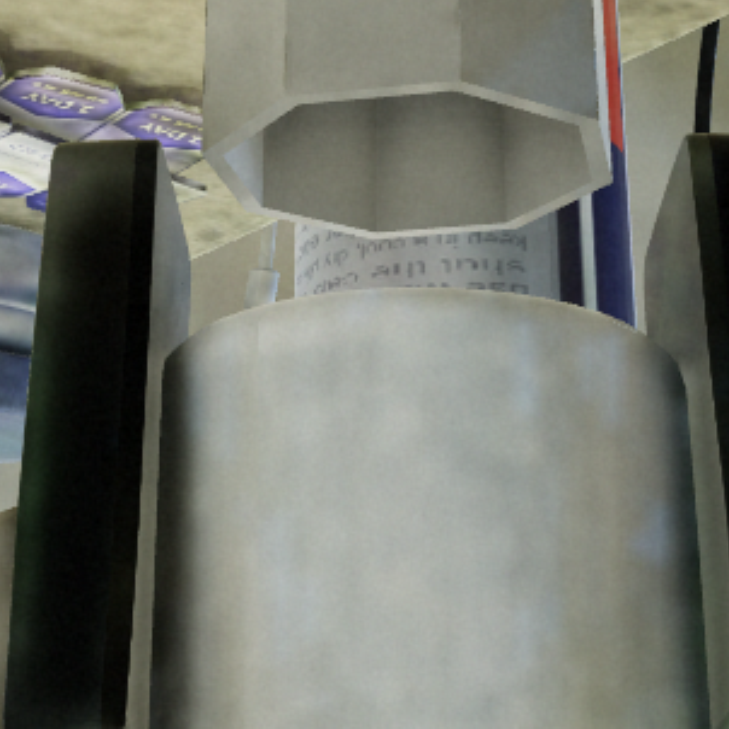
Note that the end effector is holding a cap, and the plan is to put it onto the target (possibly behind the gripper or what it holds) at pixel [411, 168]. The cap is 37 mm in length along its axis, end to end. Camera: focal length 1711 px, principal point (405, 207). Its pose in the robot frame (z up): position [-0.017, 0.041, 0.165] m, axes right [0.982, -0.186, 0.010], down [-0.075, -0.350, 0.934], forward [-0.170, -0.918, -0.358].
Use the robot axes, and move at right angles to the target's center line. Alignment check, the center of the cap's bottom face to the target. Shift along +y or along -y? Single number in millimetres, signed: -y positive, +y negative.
2.1

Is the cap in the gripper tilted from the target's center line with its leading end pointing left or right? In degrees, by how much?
0°

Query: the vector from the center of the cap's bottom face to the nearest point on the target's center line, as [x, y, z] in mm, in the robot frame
[-0.8, -2.1, 0.0]

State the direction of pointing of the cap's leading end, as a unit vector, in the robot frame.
[-0.01, -0.06, -1.00]

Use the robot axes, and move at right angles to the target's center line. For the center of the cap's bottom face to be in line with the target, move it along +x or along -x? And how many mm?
0.8 mm -x

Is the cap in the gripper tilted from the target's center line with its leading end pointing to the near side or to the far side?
far side

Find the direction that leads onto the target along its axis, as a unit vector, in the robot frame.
[0.00, 0.00, -1.00]

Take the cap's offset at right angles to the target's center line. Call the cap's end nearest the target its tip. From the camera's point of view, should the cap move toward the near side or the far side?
Toward the far side.

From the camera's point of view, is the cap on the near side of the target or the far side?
The near side.
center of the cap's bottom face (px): (419, 370)
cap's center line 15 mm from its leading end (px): (421, 593)
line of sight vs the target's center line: 68°
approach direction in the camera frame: [-0.01, -0.93, 0.36]
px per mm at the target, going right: 13.9
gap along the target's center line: 15.7 mm
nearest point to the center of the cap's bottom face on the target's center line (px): (413, 379)
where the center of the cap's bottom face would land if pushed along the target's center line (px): (416, 157)
